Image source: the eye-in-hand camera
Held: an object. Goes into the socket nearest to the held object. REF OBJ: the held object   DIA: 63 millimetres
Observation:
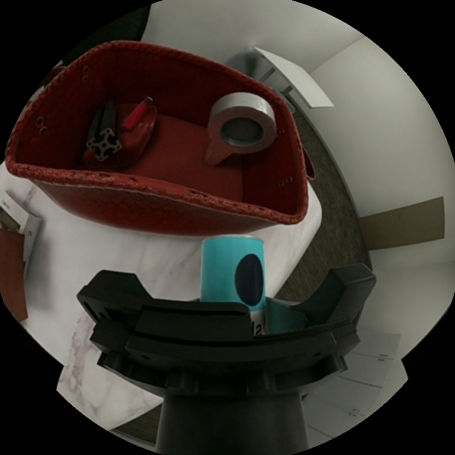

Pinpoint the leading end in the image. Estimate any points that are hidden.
(232, 243)

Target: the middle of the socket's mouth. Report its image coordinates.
(241, 133)

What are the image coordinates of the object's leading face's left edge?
(202, 243)

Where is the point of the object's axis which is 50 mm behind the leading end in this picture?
(232, 293)

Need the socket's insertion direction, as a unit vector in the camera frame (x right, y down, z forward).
[0.06, -0.97, 0.22]

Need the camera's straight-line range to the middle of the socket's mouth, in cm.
26.0 cm

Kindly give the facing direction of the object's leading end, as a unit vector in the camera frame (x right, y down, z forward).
[0.01, -0.94, 0.35]

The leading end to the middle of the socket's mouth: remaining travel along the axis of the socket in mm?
166.8 mm

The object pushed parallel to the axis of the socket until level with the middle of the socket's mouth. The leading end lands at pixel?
(238, 125)

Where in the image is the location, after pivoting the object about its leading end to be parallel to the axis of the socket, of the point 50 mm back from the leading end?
(230, 292)

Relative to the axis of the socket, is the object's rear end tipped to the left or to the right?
right

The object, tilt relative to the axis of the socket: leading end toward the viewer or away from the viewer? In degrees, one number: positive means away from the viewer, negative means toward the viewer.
8

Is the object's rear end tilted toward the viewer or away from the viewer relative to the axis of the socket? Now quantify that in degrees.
toward, 8 deg

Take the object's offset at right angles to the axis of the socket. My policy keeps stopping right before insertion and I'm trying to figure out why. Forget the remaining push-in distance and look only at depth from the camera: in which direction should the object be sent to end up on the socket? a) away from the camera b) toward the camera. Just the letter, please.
a

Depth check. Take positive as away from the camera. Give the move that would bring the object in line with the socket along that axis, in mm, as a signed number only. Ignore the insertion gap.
+15.9
